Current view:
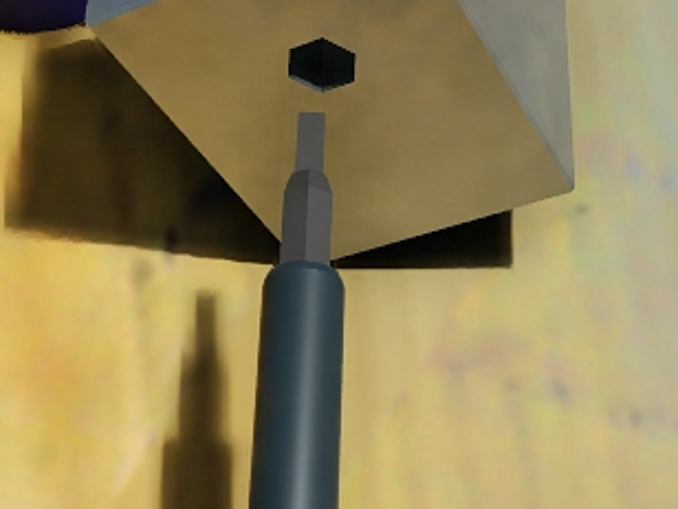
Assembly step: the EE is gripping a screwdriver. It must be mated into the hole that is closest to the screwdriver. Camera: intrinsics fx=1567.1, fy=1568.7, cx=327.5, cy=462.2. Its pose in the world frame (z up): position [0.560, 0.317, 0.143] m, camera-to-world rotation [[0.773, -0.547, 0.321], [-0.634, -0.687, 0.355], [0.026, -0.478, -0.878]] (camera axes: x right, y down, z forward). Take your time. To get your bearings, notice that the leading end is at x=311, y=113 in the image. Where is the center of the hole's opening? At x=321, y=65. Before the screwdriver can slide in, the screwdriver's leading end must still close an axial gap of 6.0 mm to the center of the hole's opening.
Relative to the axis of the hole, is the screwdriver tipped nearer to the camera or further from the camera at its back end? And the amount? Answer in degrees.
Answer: further, 4 degrees
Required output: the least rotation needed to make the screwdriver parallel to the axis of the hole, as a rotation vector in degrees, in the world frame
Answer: [-3, 3, 0]
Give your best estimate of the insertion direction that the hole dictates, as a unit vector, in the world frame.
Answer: [0.66, 0.75, 0.00]
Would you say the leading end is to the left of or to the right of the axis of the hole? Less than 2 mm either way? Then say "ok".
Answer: ok
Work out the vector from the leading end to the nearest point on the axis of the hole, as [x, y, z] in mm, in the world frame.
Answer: [0.5, -0.5, -0.2]
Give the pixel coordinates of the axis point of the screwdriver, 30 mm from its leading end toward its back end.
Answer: x=298, y=409
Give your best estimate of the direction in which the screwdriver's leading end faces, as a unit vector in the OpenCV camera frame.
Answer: [0.03, -0.91, 0.41]
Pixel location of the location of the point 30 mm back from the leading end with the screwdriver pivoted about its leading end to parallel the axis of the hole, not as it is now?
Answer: x=298, y=395
